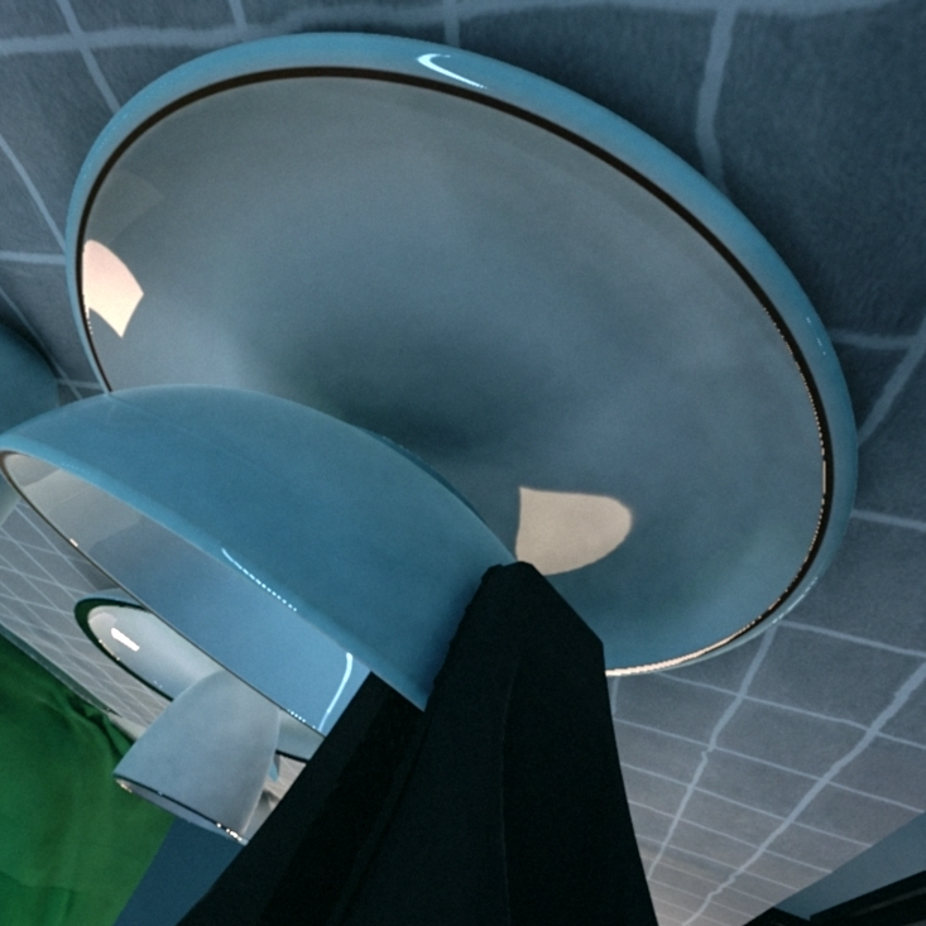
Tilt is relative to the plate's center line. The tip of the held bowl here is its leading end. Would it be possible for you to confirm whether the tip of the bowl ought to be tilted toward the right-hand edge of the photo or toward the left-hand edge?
It ought to be tilted toward the left-hand edge.
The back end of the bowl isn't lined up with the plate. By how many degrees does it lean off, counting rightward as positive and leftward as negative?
-8°
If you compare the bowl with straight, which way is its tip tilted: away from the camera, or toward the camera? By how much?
Toward the camera, 9 degrees
